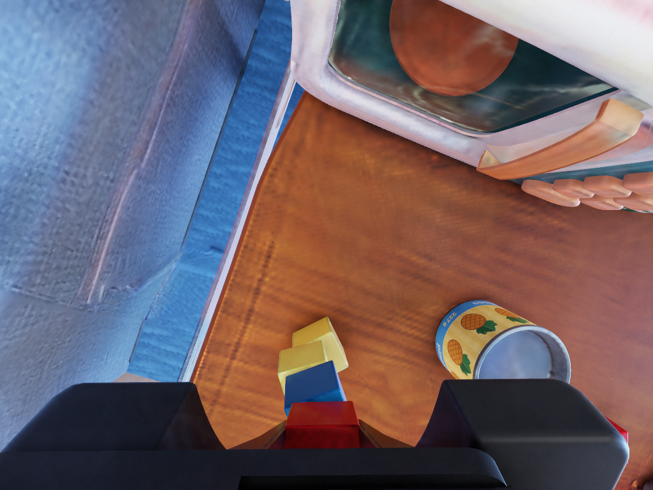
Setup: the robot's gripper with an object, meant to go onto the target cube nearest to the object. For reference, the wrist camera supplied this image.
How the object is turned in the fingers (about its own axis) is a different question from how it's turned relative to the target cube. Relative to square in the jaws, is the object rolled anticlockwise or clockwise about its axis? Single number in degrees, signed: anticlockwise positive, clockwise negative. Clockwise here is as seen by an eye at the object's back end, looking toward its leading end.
0
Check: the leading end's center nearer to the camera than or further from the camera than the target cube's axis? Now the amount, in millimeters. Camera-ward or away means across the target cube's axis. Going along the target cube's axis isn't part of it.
further, 0.2 mm
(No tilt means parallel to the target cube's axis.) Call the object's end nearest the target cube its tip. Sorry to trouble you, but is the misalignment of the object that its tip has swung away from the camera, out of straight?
Yes
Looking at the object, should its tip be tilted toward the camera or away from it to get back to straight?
toward
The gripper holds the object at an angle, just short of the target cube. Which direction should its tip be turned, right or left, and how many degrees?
Left, 3 degrees
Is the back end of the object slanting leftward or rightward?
It slants leftward.
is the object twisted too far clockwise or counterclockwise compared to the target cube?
clockwise
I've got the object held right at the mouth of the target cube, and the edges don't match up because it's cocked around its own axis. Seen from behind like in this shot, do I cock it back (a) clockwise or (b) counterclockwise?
b
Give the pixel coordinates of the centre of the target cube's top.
(320, 423)
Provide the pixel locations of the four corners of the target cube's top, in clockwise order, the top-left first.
(282, 408), (339, 387), (357, 438), (302, 459)
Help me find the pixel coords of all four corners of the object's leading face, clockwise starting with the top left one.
(291, 401), (354, 400), (355, 467), (291, 468)
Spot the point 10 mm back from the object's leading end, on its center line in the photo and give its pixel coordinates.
(322, 444)
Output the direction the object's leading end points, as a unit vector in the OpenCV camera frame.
[-0.01, 0.14, 0.99]
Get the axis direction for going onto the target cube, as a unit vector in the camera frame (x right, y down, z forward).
[-0.10, -0.14, 0.99]
